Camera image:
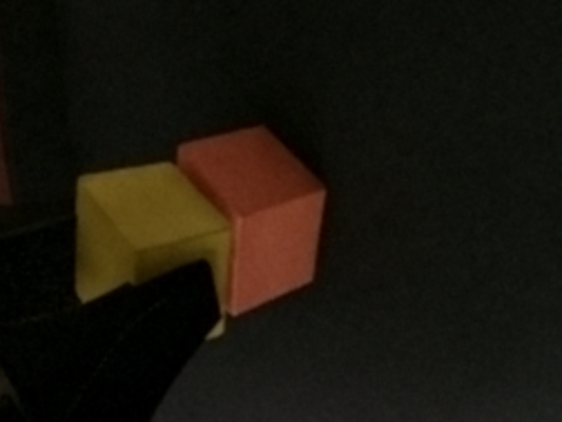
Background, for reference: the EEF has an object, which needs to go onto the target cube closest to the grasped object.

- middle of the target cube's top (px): [202, 232]
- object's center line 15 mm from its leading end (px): [156, 257]
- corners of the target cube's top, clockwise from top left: [176, 144], [239, 216], [232, 318], [170, 245]
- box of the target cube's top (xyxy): [170, 144, 239, 318]
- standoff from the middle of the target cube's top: 3 mm
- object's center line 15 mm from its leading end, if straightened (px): [156, 262]
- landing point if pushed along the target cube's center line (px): [202, 244]
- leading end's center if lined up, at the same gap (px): [195, 234]
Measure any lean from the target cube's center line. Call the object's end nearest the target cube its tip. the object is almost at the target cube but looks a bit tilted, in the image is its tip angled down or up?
its tip is angled down.
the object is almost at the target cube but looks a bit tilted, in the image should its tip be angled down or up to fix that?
its tip should be angled up.
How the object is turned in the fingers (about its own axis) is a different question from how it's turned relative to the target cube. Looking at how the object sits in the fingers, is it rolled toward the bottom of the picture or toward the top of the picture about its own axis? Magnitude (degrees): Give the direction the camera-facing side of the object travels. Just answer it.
1.1° down
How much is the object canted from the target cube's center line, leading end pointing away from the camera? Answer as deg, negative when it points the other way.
4.0
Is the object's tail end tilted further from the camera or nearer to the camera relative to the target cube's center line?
nearer
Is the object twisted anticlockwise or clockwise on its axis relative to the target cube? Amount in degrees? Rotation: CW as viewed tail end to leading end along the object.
3.7° anticlockwise
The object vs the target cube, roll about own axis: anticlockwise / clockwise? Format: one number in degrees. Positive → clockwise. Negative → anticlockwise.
-3.7
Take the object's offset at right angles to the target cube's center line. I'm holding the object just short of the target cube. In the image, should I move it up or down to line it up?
up
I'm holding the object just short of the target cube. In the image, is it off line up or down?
down
